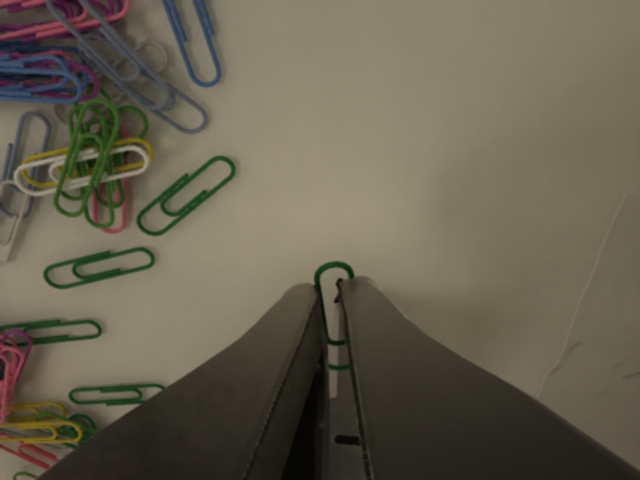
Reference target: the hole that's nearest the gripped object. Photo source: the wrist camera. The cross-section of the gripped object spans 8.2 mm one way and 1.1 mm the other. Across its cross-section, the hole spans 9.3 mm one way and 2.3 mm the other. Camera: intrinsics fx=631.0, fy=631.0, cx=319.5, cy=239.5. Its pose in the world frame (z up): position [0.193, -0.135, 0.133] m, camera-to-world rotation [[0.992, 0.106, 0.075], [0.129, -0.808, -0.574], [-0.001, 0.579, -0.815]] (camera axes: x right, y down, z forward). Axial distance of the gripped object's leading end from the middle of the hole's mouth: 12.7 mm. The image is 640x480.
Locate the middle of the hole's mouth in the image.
[356, 440]

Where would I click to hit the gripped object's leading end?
[343, 369]

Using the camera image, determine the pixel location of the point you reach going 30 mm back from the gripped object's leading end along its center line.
[329, 268]

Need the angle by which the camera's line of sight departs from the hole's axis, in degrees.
38°

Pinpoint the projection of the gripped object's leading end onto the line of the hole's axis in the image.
[367, 399]

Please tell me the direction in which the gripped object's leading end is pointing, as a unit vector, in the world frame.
[0.23, -0.96, -0.15]

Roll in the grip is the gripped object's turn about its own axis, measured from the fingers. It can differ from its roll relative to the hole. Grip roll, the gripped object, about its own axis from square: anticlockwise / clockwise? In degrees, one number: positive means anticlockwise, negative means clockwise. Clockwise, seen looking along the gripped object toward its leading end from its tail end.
6

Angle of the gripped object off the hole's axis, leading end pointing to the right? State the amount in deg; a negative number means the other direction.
11

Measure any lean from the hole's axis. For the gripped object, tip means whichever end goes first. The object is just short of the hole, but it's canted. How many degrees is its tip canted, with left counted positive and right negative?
-11°

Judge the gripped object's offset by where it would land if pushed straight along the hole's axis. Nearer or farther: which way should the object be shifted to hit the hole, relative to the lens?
Nearer

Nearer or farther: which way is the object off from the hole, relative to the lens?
Farther

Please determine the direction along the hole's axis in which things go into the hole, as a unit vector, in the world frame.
[0.00, -1.00, 0.00]

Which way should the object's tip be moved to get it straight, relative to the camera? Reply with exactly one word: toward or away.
toward

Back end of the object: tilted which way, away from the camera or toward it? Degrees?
Toward the camera, 12°

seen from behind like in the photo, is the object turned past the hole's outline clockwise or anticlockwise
anticlockwise

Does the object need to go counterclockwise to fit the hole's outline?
No

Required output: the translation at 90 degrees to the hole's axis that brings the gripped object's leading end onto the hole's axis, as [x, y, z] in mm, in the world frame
[4.4, 0.0, 7.5]
